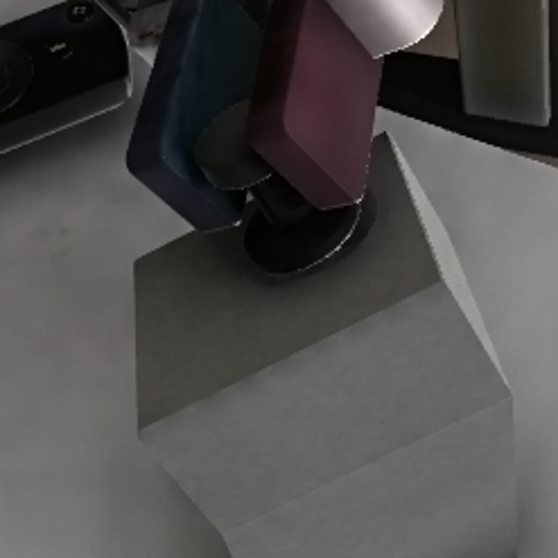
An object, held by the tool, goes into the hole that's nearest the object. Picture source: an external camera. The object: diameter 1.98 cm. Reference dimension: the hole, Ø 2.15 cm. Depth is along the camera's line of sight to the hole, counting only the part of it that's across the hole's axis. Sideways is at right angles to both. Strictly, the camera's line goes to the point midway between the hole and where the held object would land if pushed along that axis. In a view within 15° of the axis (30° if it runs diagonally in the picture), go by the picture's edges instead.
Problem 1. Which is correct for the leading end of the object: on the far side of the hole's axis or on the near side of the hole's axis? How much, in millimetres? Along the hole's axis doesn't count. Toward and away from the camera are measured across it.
1.0 mm to the near side
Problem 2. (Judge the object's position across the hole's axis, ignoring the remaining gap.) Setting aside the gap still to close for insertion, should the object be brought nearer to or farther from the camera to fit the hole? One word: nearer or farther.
farther
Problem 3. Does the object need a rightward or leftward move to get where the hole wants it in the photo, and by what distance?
Rightward, 1.4 mm
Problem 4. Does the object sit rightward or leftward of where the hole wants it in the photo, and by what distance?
Leftward, 1.4 mm
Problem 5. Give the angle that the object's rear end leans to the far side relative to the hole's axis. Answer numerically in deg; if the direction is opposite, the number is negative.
-0.5
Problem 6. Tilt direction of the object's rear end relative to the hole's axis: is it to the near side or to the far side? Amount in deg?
0.5 degrees to the near side
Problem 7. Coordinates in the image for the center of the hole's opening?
[316, 228]
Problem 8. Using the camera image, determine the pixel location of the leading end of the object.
[306, 229]
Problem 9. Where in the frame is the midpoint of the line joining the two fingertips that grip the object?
[239, 183]
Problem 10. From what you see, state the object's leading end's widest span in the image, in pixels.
124
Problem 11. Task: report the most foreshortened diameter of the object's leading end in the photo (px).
71
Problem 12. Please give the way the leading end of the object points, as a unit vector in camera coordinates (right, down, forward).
[0.46, 0.73, 0.51]
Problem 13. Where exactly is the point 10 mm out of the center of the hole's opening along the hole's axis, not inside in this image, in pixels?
[287, 184]
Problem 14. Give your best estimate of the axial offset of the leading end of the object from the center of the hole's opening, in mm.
1.7
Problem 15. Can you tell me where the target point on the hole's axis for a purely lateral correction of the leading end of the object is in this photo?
[311, 221]
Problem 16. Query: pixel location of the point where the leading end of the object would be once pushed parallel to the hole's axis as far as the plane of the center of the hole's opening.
[310, 236]
